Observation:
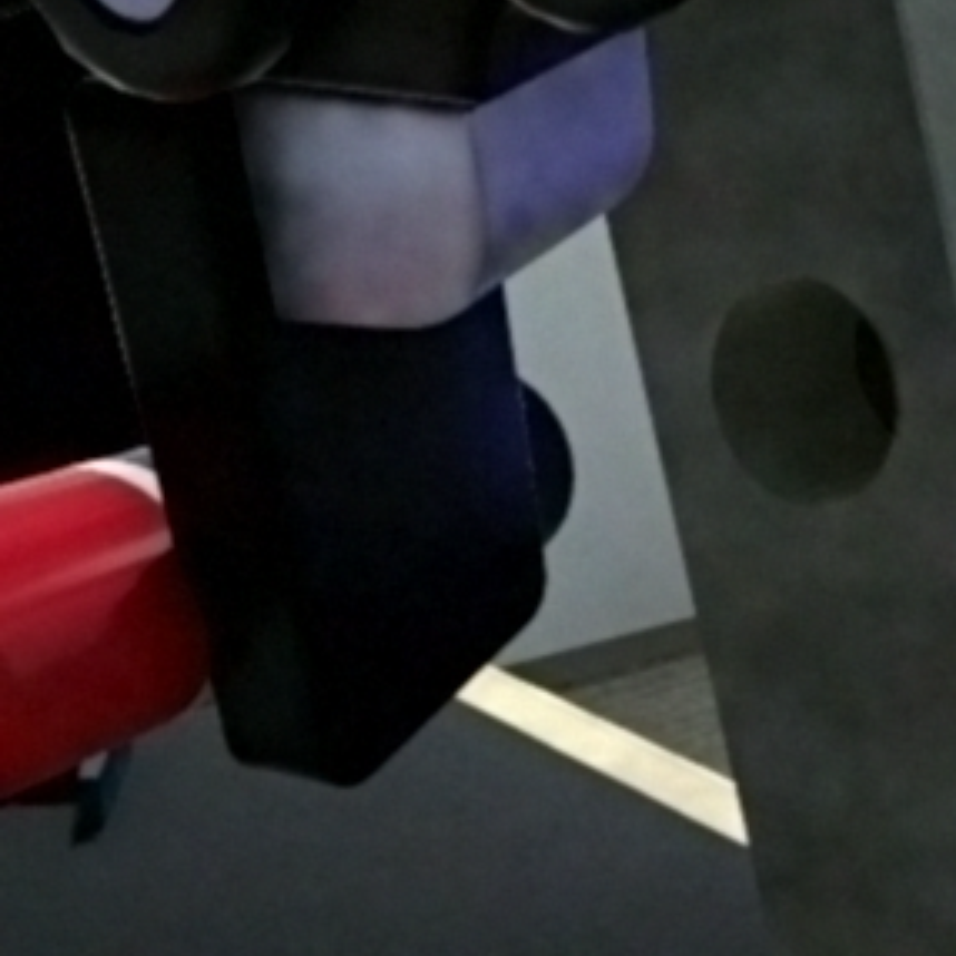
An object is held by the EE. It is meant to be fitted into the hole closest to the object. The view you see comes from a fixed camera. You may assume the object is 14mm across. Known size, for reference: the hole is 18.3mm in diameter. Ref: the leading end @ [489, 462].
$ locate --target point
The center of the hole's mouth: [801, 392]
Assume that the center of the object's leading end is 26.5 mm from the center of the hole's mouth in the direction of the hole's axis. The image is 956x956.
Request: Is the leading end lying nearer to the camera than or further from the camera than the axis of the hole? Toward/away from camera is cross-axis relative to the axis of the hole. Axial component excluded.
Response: Further
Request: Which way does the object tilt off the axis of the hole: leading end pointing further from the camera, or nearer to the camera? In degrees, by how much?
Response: 13.8° further
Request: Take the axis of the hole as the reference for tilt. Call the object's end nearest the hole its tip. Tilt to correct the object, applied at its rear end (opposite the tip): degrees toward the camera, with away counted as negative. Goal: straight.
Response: -13.8°
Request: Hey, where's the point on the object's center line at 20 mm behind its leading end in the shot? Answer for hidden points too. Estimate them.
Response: [299, 531]
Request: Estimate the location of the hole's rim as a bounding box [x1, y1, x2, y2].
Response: [711, 275, 897, 507]
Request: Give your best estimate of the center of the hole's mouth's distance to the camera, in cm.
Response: 15.4 cm
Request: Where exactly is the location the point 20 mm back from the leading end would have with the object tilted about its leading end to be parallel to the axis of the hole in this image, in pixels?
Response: [236, 526]
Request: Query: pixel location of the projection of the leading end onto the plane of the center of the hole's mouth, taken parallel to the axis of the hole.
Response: [739, 399]
